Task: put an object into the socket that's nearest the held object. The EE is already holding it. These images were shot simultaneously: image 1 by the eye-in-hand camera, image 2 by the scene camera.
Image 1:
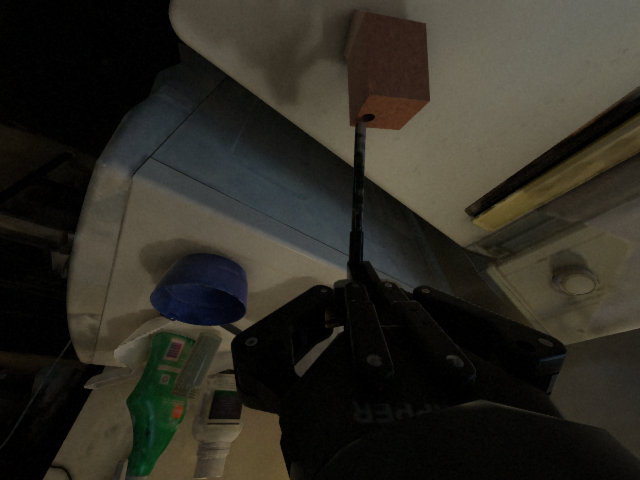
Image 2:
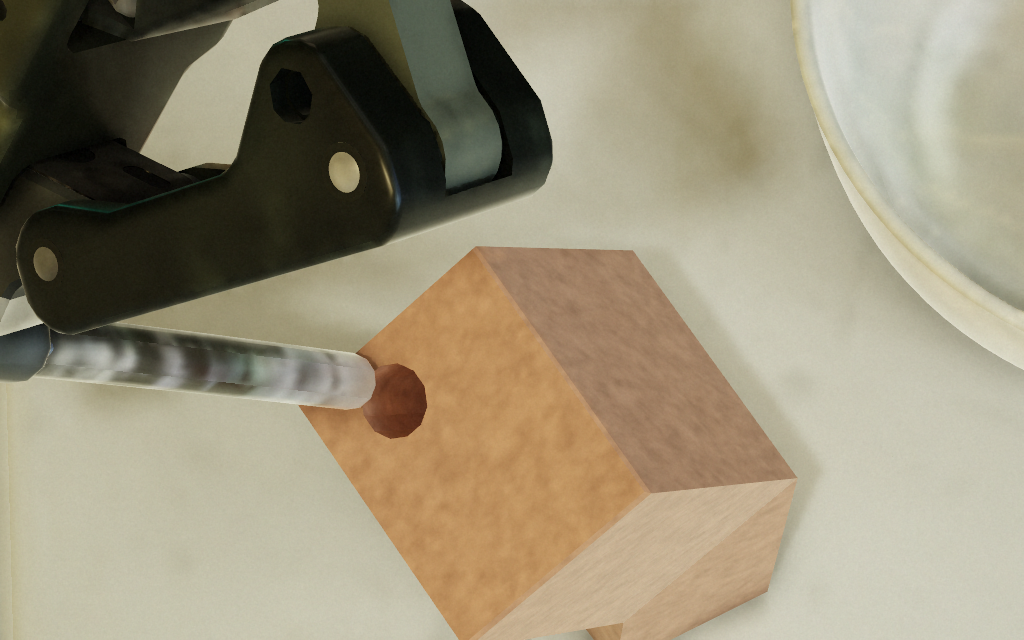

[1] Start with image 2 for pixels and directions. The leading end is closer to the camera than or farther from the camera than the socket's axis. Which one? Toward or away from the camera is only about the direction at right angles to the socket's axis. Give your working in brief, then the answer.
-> Image 2: leading end at [355, 382], socket at [394, 401]
Image 1: leading end at [360, 123], socket at [367, 117]
Let g be the gap along the axis, d the offset away from image 2's camera, and s the offset downward in image 2
s ≈ -3.1 mm
In image 2 it looks 5.6 mm out along the axis: 0.47 g + 0.88 d = 5.6
In image 1 it looks 2.9 mm out along the axis: 0.87 g + 0.24 d + 0.43 s = 2.9
Solving: g = 3.6 mm, d = 4.4 mm
Answer: Farther
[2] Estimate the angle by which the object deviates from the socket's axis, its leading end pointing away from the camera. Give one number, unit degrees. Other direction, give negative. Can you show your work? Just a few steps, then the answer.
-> Leading end at [355, 382]
50 mm back along its center line: [167, 361]
If it were straight, that would be at [180, 388]
The difference has a component of 12.0 px farther from the camera
At about 6.32 px/mm, that's 12.0 / 6.32 = 1.9 mm
Its rear end leans asin(1.9 / 50) = 2° that way, so its leading end points closer to the camera
Answer: -2
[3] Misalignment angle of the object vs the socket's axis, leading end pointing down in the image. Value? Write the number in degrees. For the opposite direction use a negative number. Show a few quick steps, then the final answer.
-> Leading end at [355, 382]
50 mm back along its center line: [167, 361]
If it were straight, that would be at [180, 388]
The difference has a component of 28.2 px up in the image
At about 7.35 px/mm, that's 28.2 / 7.35 = 3.8 mm
Its rear end leans asin(3.8 / 50) = 4° that way, so its leading end points down in the image
Answer: 4
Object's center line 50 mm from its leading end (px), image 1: [358, 187]
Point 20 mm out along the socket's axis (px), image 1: [368, 143]
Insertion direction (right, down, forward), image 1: [-0.04, -1.00, 0.03]
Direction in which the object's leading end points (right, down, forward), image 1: [0.04, -1.00, 0.06]
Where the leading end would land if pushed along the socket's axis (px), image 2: [366, 381]
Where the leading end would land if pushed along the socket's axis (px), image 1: [360, 118]
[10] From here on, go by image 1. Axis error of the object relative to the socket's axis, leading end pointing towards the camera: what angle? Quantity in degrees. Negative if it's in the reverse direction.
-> -3
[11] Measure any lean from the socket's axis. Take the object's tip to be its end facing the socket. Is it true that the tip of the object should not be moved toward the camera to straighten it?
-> No
